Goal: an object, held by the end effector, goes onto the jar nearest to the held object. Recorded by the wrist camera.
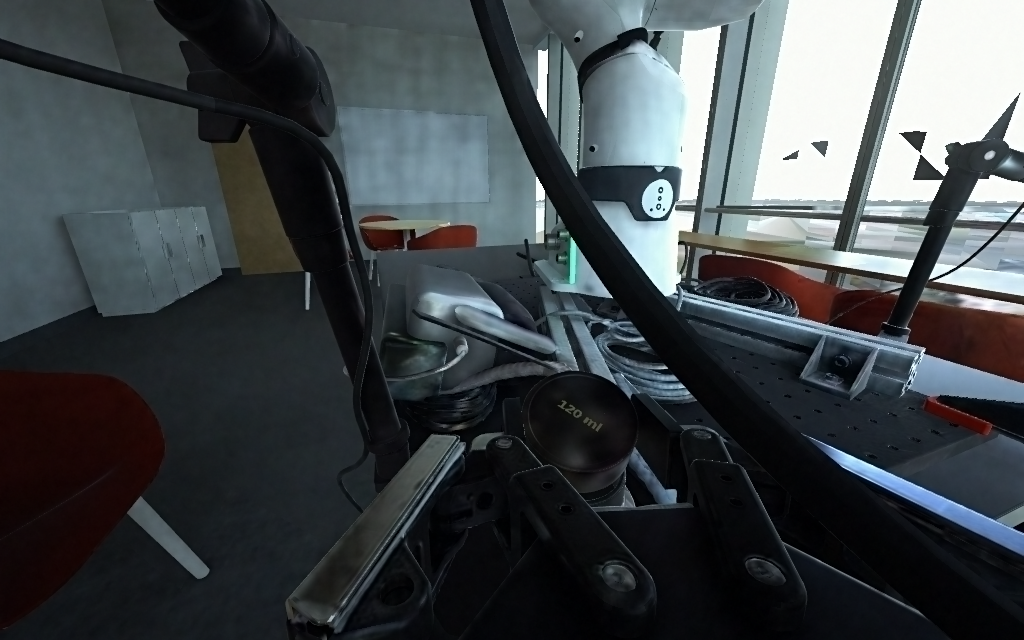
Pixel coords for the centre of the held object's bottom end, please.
[574, 437]
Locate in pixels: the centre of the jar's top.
[574, 463]
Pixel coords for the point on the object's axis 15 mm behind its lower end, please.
[579, 417]
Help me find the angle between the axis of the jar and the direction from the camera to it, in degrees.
51°
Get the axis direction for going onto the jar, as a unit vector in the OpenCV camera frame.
[0.01, 0.95, 0.32]
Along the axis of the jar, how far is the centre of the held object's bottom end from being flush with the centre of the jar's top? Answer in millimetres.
14 mm
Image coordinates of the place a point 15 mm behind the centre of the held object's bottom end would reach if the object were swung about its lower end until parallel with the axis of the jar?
[576, 407]
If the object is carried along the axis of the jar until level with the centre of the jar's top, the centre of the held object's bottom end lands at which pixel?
[573, 463]
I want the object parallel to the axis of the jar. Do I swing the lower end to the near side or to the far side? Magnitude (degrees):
Near side, 22°
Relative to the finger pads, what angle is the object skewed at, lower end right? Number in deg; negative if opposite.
-1
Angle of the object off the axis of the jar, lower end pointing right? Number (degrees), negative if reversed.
-5
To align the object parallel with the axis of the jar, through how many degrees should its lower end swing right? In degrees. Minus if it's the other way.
5
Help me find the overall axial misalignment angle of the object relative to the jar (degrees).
22°
